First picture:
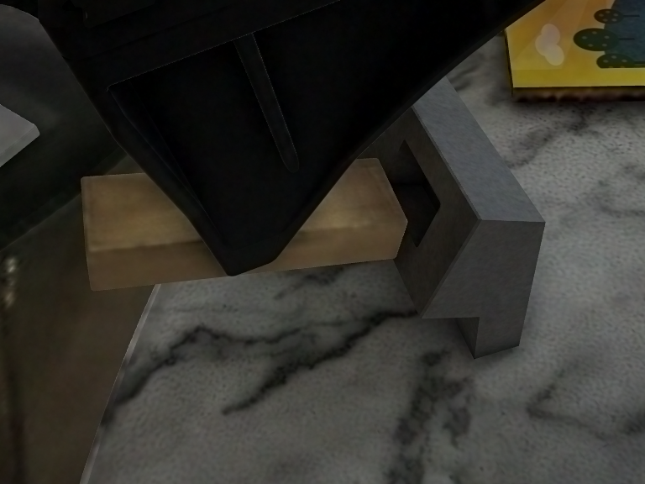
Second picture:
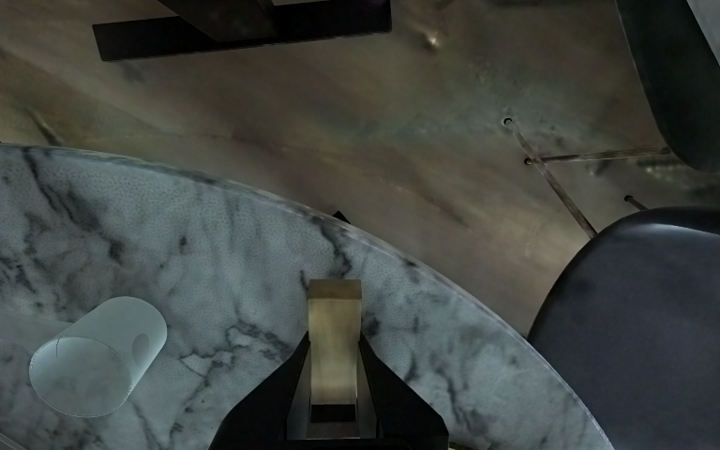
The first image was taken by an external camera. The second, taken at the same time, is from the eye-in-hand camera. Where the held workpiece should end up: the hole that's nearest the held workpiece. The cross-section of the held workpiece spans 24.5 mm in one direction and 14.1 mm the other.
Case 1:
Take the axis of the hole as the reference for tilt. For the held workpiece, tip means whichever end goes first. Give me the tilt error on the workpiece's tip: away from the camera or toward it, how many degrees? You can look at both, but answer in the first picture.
Toward the camera, 6.6°

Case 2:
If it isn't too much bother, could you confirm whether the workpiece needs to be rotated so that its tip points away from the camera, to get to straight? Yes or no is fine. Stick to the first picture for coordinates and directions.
Yes

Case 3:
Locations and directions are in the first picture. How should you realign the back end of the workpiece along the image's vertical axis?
Tilt it up

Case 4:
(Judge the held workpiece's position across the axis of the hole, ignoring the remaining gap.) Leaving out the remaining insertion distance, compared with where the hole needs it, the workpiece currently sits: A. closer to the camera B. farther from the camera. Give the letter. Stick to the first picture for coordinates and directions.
B

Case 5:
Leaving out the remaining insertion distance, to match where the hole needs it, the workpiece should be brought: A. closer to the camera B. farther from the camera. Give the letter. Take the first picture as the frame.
A

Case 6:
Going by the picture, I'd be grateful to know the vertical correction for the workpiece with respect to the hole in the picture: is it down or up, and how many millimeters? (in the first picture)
Up, 4.1 mm

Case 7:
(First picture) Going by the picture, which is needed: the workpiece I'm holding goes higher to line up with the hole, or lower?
higher

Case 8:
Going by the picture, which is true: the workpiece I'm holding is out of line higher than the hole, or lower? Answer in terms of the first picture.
lower
